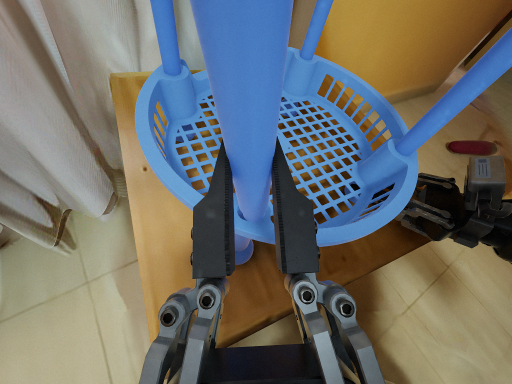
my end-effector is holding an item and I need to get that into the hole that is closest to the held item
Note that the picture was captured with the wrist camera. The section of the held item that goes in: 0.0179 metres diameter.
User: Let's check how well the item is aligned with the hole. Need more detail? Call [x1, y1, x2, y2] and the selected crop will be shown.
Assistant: [200, 120, 320, 240]
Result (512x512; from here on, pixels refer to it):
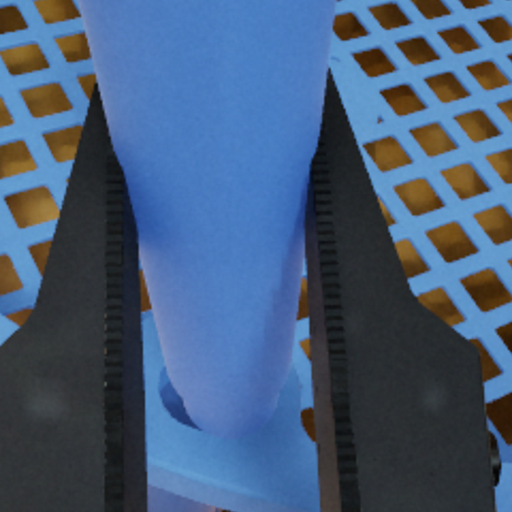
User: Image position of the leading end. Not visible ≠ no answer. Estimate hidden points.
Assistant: [230, 394]
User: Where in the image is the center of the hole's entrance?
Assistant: [205, 387]
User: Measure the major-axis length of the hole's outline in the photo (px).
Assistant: 94 px
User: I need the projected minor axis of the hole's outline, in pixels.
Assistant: 83 px
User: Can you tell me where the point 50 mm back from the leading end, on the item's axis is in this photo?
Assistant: [224, 281]
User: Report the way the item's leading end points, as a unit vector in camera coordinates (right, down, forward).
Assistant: [0.01, 0.40, 0.92]
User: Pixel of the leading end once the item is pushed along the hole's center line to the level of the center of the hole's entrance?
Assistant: [223, 413]
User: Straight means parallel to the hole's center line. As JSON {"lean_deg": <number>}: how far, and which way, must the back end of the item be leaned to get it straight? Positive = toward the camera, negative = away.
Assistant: {"lean_deg": -11}
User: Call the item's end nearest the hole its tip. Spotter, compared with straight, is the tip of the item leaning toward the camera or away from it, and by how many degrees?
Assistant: Away from the camera, 11°
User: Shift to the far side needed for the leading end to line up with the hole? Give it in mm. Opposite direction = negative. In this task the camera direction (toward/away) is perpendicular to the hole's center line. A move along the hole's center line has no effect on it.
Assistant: 4
